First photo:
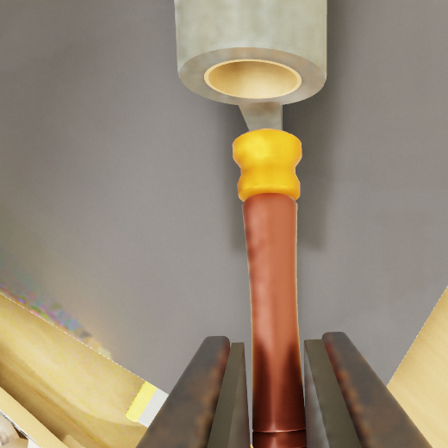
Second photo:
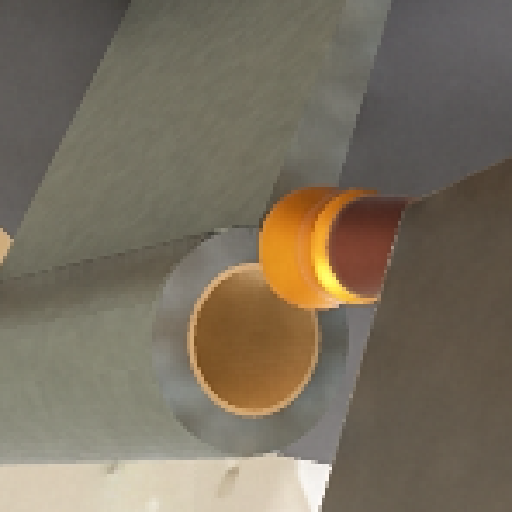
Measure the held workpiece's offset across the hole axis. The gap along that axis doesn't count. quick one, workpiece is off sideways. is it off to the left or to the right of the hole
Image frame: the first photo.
to the right

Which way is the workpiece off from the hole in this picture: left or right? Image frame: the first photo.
right

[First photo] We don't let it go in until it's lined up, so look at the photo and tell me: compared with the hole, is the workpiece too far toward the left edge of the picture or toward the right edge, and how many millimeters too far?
Toward the right edge, 2.0 mm

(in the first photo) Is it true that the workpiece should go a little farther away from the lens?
No

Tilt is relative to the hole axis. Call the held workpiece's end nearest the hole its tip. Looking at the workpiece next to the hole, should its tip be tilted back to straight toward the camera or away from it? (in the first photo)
Its tip should be tilted back toward the camera.

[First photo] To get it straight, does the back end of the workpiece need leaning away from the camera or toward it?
Away from the camera

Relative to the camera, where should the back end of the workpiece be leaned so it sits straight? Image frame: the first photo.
Away from the camera
